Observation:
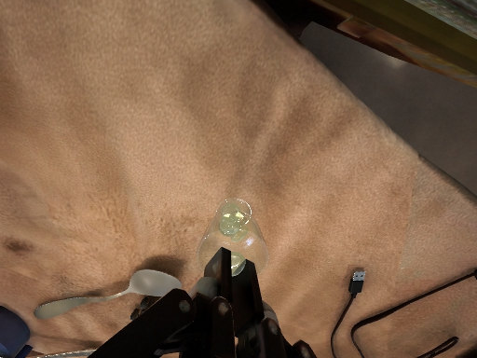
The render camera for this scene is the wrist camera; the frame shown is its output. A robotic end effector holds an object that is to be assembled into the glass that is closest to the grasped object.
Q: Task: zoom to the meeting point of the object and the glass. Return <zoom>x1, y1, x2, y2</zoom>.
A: <zoom>160, 180, 300, 320</zoom>
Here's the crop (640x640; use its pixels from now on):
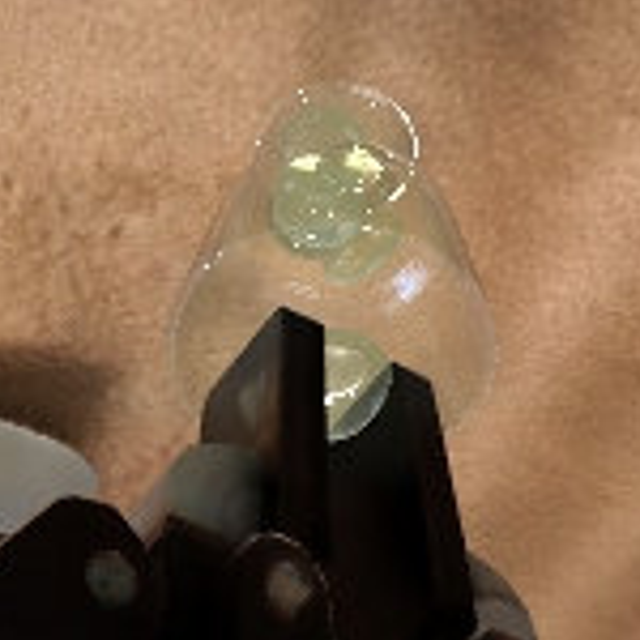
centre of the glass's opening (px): [331, 359]
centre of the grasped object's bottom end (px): [328, 367]
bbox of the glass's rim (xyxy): [175, 232, 488, 470]
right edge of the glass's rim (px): [488, 361]
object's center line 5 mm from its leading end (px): [328, 392]
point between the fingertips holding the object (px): [316, 387]
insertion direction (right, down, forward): [-0.01, -0.39, 0.92]
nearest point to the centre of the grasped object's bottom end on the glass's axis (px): [331, 379]
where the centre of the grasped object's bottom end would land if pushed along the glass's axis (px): [328, 347]
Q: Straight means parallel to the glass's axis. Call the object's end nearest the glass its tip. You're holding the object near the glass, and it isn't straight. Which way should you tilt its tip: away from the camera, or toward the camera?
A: toward
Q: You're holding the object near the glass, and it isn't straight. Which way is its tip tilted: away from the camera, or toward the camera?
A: away
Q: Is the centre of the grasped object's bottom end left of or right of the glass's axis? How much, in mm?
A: left, 0.5 mm
